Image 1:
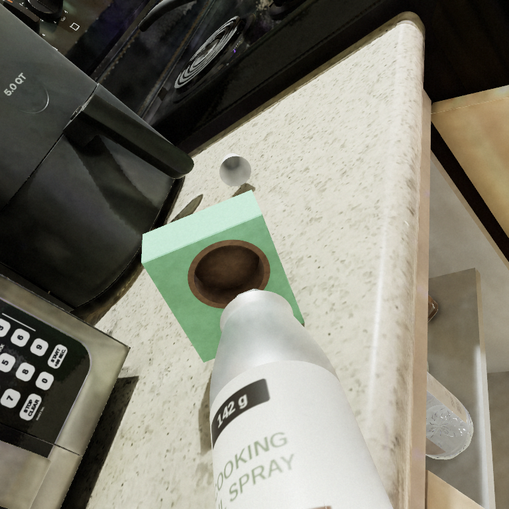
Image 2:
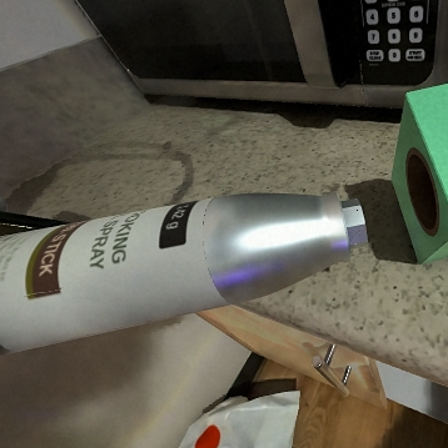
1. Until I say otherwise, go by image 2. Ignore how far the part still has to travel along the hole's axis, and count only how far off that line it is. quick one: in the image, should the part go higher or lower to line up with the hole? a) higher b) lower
a
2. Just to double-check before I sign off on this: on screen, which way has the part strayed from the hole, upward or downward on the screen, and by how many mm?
Downward, 7.7 mm
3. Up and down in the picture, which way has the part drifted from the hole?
Down
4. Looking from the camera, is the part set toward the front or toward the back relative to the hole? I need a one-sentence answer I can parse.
It is set toward the front.
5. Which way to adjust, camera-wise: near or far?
Far.
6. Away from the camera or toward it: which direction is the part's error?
Toward the camera.
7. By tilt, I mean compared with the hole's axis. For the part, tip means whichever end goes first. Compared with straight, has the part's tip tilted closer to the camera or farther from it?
Farther from the camera.
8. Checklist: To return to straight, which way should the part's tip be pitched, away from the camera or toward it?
The tip should be pitched 3° toward the camera.
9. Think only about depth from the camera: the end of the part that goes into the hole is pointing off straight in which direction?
Away from the camera
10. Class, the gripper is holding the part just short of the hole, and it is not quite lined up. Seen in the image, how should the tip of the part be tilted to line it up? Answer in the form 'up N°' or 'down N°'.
up 2°
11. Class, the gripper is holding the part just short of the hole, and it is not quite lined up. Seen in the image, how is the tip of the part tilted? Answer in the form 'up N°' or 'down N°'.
down 2°
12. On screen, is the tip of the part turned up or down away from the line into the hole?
down
